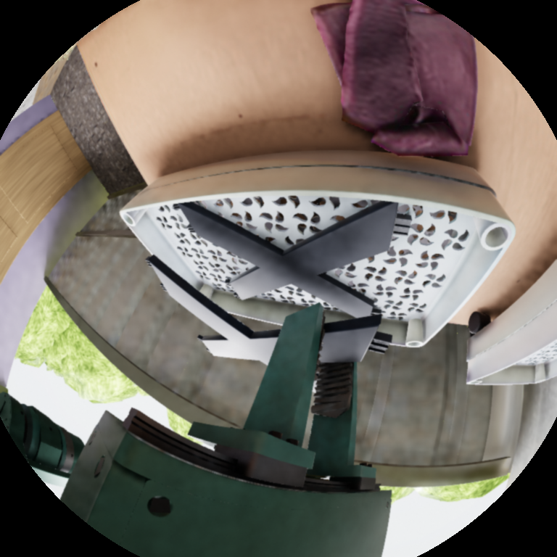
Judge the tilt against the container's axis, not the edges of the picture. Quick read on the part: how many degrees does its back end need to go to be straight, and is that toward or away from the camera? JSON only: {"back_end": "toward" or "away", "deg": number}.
{"back_end": "away", "deg": 9}
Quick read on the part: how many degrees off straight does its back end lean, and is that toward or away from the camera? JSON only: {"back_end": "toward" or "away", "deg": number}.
{"back_end": "toward", "deg": 9}
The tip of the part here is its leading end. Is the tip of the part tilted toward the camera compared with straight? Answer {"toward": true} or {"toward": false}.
{"toward": false}
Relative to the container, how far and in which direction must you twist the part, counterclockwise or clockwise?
Twist it 3° counterclockwise.
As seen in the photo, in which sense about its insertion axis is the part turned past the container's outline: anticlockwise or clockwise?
clockwise
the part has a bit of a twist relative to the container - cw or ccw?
cw
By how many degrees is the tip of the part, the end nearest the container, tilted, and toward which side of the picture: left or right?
8° to the right
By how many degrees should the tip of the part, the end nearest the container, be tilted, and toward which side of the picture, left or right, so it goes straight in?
8° to the left
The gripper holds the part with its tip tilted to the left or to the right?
The tip is tilted to the right.
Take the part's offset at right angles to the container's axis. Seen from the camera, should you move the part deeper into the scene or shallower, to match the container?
Shallower
